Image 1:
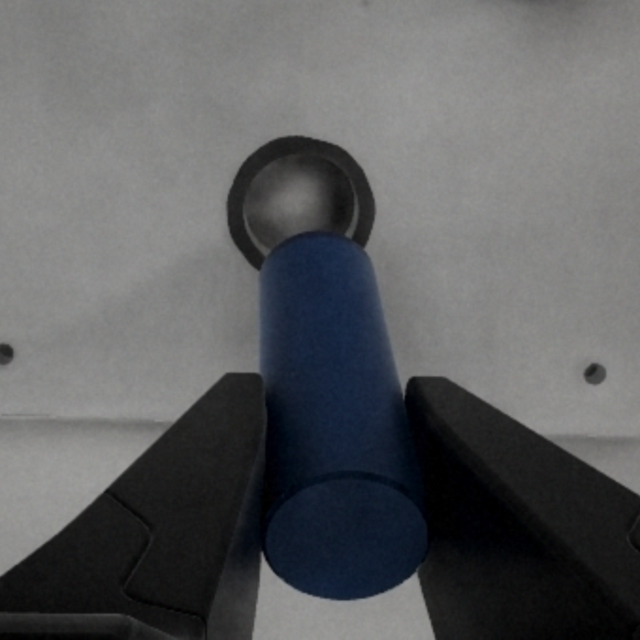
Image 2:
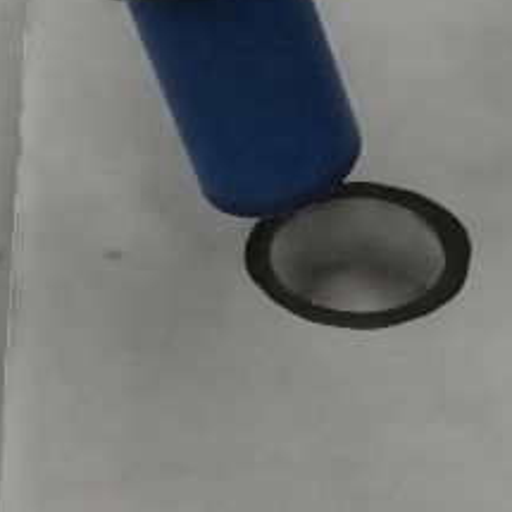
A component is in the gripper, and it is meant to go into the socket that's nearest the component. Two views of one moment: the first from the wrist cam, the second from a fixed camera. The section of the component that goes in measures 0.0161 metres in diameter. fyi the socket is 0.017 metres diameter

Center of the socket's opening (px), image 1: (301, 211)
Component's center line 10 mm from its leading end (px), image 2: (251, 82)
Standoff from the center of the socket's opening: 13.0 mm
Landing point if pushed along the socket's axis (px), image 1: (312, 263)
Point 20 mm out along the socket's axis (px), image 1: (306, 233)
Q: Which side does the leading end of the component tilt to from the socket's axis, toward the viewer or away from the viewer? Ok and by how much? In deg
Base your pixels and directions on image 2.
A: 2° away
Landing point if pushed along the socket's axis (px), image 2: (279, 268)
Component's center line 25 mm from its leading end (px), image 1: (329, 386)
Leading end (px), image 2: (281, 162)
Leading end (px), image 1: (316, 281)
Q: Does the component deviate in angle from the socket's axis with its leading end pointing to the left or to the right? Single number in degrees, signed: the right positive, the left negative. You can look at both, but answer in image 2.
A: 16
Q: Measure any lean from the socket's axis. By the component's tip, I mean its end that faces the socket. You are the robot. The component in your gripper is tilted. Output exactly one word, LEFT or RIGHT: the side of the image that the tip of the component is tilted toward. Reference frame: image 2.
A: RIGHT
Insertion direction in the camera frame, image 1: [0.02, -0.19, 0.98]
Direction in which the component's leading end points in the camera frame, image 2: [0.26, 0.78, 0.58]
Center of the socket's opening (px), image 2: (357, 253)
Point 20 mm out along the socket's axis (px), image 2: (363, 89)
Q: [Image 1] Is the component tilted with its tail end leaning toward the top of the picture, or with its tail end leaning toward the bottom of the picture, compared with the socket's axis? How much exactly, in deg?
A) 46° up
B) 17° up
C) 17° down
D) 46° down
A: C
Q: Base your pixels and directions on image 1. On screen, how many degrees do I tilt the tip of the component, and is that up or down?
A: 17°, down
